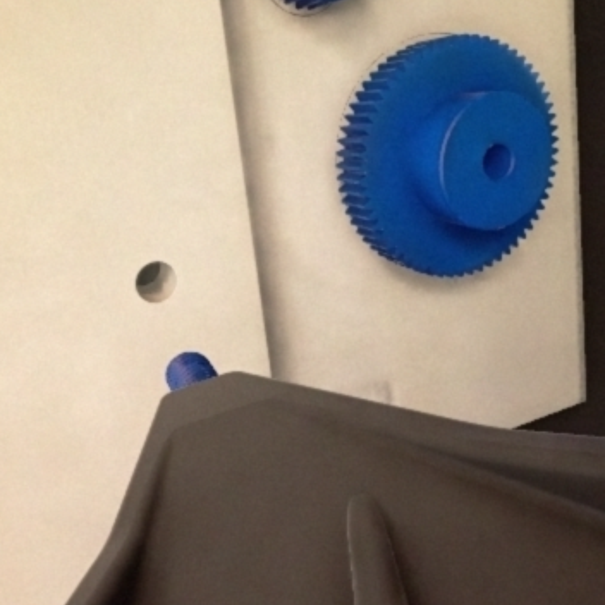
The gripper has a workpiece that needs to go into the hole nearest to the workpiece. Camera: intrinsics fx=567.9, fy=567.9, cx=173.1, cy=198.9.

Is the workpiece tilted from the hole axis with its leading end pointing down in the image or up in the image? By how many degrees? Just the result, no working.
1° up
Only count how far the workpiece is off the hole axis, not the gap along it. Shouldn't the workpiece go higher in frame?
Yes
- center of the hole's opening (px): (156, 282)
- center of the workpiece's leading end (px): (188, 372)
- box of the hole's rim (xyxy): [136, 262, 176, 302]
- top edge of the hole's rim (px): (156, 261)
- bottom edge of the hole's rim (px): (156, 302)
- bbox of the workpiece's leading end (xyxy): [165, 350, 210, 393]
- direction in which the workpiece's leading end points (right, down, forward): [-0.24, -0.15, 0.96]
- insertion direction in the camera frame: [-0.28, -0.13, 0.95]
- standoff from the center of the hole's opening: 26 mm
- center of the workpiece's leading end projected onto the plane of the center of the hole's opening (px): (150, 320)
